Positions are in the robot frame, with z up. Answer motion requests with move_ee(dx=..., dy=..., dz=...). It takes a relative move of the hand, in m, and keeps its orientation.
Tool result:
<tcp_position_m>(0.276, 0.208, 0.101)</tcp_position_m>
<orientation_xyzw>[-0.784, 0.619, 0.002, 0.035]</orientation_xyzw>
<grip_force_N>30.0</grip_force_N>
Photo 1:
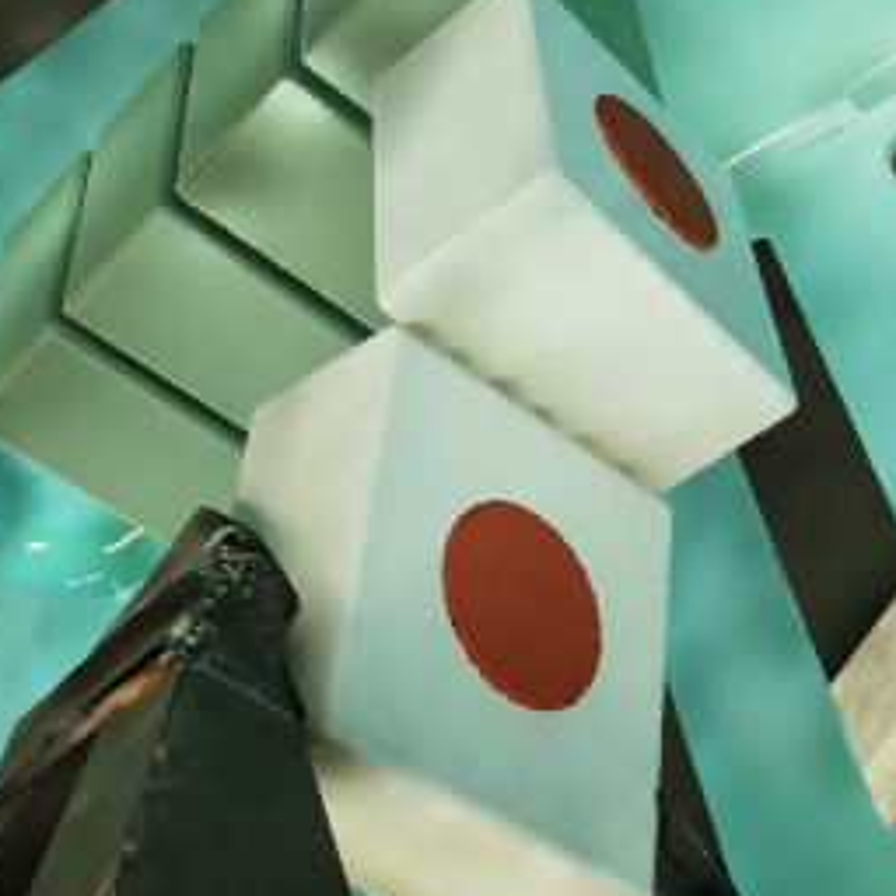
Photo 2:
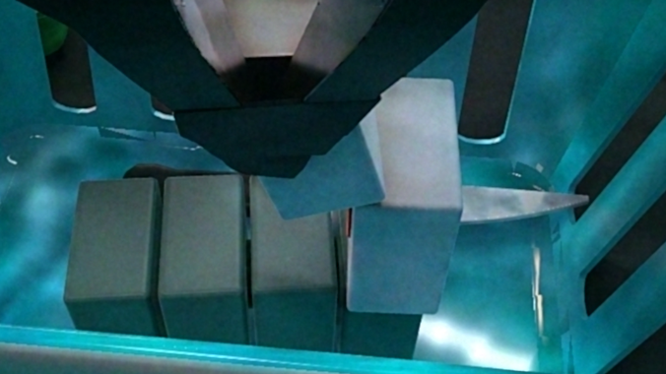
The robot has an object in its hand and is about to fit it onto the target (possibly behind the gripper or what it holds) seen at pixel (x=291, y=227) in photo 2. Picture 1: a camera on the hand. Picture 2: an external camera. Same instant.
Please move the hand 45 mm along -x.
move_ee(dx=-0.045, dy=0.000, dz=0.000)
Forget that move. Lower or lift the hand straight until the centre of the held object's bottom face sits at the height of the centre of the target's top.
move_ee(dx=0.000, dy=0.000, dz=-0.039)
